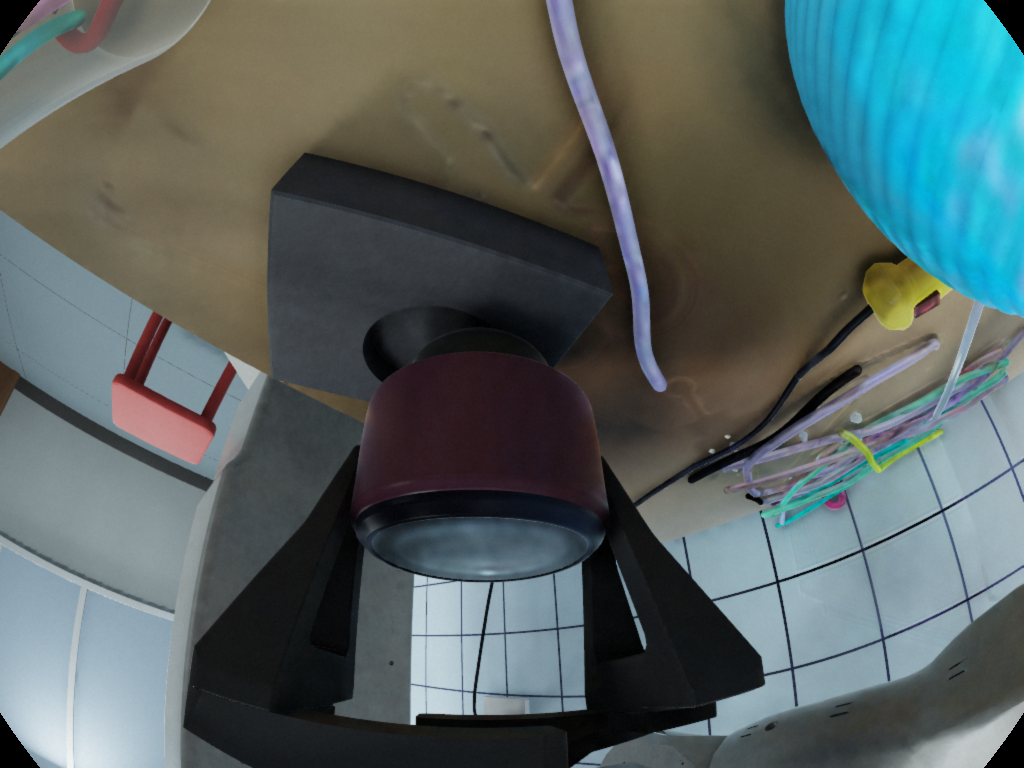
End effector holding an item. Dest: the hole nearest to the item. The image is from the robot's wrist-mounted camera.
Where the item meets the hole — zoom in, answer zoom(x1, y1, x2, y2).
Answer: zoom(270, 200, 710, 640)
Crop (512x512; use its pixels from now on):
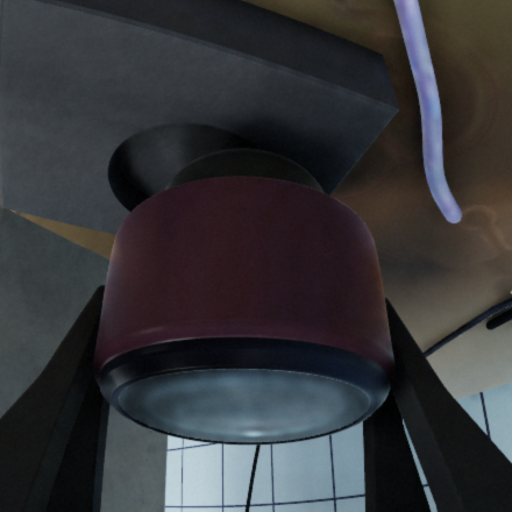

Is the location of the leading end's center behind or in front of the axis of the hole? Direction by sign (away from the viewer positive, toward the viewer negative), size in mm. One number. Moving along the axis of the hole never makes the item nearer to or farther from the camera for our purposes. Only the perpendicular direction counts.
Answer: +4.1

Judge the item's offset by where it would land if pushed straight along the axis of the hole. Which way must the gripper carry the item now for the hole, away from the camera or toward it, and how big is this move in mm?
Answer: Toward the camera, 4.1 mm.

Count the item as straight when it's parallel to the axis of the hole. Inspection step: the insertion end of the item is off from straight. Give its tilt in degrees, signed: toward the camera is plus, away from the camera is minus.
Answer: -4.1°

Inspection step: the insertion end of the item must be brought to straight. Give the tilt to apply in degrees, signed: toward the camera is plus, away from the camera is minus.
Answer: 4.1°

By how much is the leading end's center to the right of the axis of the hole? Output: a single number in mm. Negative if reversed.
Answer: +16.0

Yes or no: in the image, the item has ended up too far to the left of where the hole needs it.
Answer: No

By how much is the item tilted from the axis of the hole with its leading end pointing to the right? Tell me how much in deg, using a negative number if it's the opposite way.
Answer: 0.0

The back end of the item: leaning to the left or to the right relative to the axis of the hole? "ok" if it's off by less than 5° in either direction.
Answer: ok
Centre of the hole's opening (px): (192, 185)
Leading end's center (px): (244, 203)
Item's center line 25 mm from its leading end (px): (243, 271)
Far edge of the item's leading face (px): (238, 249)
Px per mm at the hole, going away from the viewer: 2.2
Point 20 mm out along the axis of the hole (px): (186, 242)
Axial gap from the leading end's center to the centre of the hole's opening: 1.8 mm
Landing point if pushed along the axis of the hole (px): (244, 198)
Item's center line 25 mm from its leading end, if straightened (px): (243, 275)
